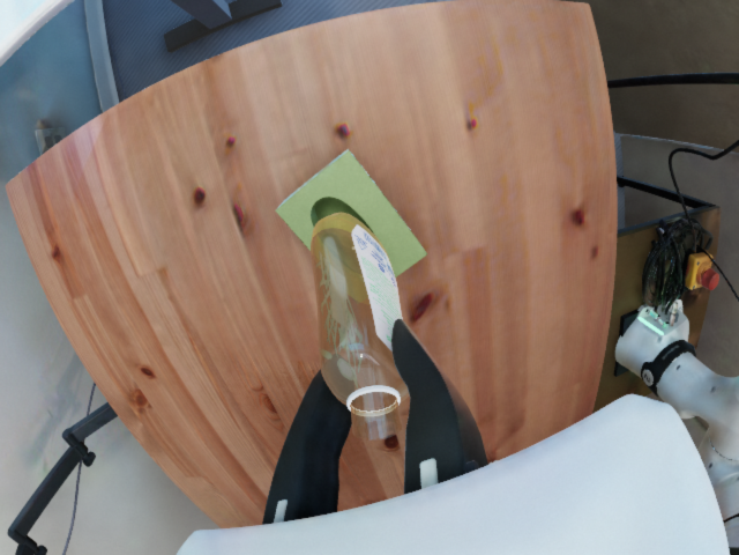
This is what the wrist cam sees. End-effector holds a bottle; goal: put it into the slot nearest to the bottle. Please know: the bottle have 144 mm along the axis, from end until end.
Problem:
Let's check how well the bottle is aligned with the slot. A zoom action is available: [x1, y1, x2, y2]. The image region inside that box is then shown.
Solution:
[190, 140, 580, 530]
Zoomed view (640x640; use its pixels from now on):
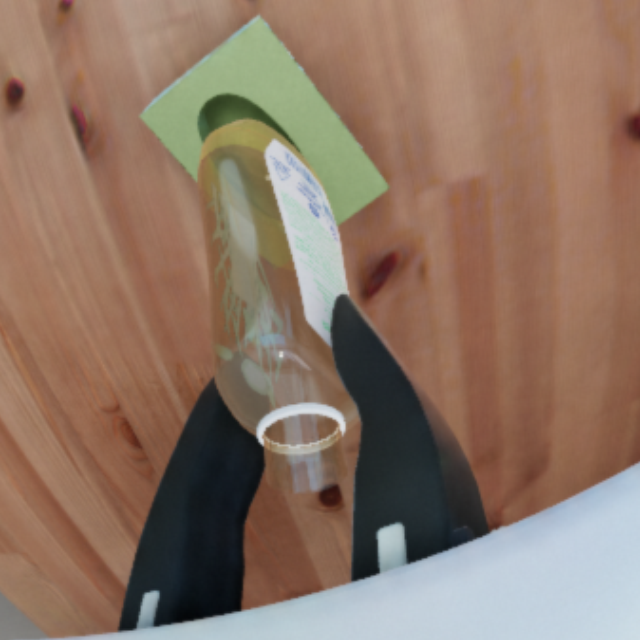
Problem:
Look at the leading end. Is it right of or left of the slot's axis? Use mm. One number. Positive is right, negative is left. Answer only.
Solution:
+3.8
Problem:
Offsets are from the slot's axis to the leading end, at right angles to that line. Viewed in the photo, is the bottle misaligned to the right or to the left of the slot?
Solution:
Right
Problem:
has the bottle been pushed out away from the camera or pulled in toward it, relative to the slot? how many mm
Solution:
pulled in toward the camera, 1.9 mm
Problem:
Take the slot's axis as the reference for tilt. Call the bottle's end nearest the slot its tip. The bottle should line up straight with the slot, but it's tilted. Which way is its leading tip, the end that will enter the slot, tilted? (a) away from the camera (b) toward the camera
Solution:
b
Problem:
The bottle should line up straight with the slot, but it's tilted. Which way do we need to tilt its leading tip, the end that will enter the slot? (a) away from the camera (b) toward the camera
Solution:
a
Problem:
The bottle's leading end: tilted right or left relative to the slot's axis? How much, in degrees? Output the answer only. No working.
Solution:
Left, 1°
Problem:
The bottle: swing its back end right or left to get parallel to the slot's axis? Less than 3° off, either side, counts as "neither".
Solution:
neither
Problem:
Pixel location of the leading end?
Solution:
(268, 174)
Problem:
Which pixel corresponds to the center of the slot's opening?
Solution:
(258, 160)
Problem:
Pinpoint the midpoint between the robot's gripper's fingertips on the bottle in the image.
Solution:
(295, 339)
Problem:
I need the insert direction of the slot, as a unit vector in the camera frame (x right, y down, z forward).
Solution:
[-0.07, -0.39, 0.92]
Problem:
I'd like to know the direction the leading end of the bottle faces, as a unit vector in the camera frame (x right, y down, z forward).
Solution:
[-0.10, -0.62, 0.77]
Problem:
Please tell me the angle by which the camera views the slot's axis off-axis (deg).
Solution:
16°
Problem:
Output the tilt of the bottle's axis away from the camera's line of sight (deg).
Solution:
34°
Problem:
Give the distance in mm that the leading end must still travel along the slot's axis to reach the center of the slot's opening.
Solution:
Can't tell exactly at this size: about 6 to 35 mm. A closer look would settle it.
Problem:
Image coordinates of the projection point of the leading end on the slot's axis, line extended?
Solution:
(259, 179)
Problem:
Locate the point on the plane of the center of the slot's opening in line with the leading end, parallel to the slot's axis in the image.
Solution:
(266, 155)
